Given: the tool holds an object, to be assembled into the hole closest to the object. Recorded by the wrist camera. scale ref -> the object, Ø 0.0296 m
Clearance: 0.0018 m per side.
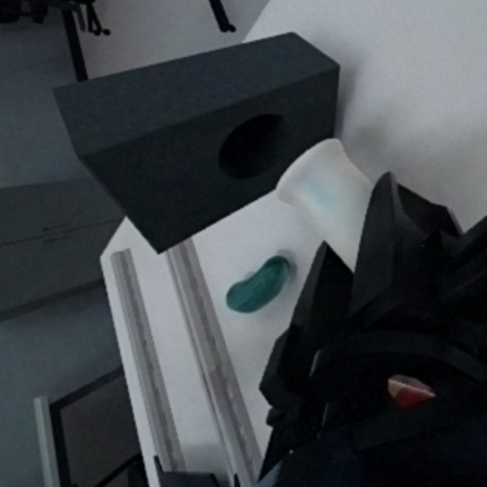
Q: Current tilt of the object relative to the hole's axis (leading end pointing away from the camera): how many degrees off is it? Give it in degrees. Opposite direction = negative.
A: -13
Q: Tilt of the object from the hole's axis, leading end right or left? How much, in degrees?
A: 0°
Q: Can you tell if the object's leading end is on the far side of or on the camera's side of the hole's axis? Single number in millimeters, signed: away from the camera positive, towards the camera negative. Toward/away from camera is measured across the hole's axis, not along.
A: -5.8
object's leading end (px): (308, 167)
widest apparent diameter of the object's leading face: 84 px
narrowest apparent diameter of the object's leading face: 26 px
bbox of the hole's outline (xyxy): [218, 114, 292, 178]
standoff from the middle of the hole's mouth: 26.6 mm
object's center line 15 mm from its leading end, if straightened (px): (334, 195)
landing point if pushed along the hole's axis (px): (269, 127)
